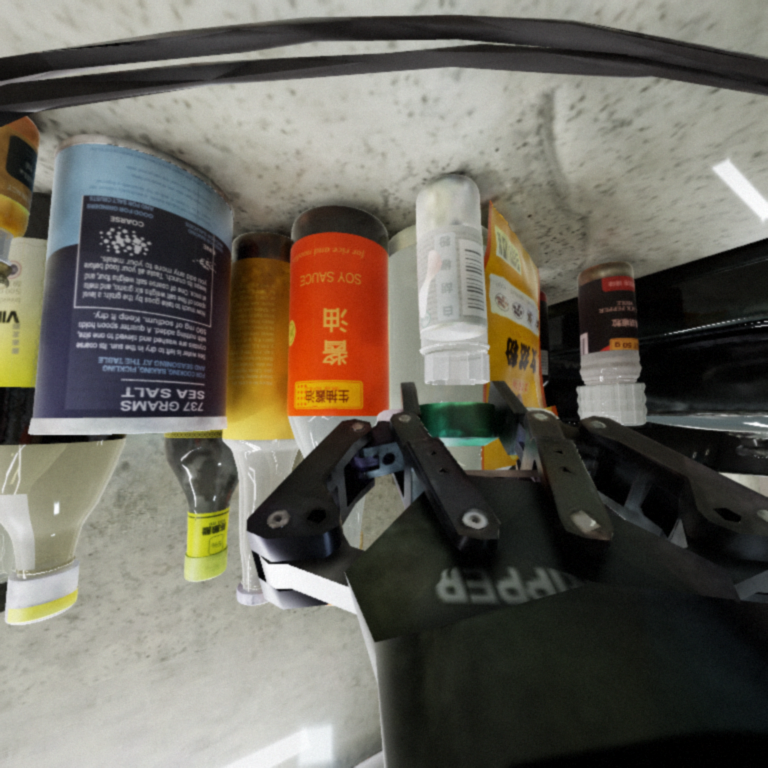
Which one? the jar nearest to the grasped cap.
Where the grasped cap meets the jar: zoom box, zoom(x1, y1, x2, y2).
zoom(380, 350, 530, 500)
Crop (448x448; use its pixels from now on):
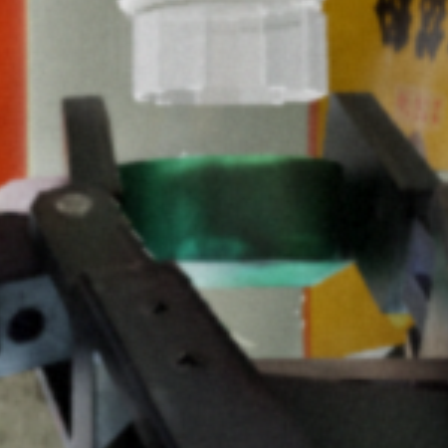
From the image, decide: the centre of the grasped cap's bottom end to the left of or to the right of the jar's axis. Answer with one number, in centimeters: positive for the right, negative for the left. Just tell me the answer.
-0.17
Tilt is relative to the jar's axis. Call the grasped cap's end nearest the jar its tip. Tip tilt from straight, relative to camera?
4° away from the camera.
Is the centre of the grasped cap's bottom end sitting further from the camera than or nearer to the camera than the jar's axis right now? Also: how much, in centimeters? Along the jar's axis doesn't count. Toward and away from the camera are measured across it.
Hard to tell from this view: somewhere between 3.10 cm nearer and 0.70 cm nearer. A closer look or another angle would help.
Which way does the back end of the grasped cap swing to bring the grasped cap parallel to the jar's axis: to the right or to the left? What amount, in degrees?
Left, 1 deg
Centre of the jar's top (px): (226, 97)
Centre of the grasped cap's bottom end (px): (217, 168)
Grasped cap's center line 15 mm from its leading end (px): (221, 257)
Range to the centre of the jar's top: 18.4 cm
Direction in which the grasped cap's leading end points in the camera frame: [0.00, -0.98, 0.17]
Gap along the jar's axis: 1.37 cm
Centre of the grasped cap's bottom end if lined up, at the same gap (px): (227, 170)
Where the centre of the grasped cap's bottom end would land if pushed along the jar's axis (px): (216, 88)
